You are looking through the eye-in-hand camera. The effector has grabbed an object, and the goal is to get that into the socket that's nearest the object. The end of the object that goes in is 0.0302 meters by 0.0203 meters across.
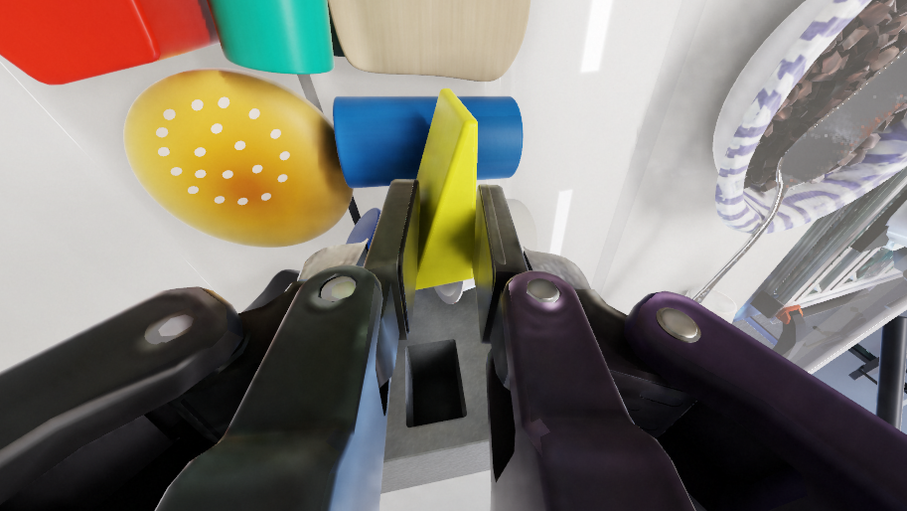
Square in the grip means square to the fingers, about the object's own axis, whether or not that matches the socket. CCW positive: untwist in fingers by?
-11°
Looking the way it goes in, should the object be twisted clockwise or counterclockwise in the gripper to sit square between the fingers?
It should be twisted clockwise in the gripper.
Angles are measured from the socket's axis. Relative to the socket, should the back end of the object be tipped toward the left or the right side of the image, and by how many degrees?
Toward the right side, 2 degrees
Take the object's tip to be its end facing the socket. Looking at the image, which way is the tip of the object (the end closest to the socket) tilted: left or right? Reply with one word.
right
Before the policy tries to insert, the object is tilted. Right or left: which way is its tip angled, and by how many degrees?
Right, 2 degrees
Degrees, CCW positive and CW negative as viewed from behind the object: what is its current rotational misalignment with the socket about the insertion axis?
4°
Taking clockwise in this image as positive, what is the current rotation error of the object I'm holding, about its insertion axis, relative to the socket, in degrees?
-4°
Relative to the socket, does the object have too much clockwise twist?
No.
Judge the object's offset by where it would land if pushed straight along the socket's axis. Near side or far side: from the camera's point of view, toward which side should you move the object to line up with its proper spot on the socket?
Near side
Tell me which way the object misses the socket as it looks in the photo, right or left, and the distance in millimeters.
Right, 5 millimeters
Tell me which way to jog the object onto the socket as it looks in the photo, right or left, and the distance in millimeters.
Left, 5 millimeters
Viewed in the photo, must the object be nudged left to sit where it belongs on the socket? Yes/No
Yes
